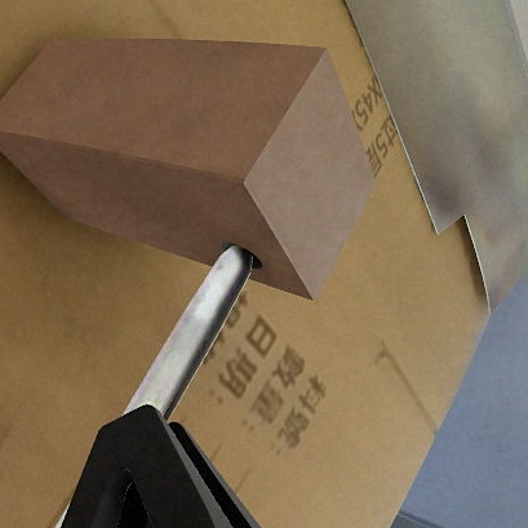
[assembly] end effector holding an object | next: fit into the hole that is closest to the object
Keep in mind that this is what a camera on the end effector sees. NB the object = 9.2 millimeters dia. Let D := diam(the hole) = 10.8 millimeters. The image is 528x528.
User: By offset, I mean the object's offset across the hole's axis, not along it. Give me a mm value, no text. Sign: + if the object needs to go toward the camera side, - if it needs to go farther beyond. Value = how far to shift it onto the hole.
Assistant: -7.4

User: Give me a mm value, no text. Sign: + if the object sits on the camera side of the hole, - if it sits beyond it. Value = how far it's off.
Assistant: 7.4

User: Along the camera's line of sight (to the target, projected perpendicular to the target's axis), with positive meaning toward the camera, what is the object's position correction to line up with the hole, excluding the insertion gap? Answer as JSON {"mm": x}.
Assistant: {"mm": -7.4}
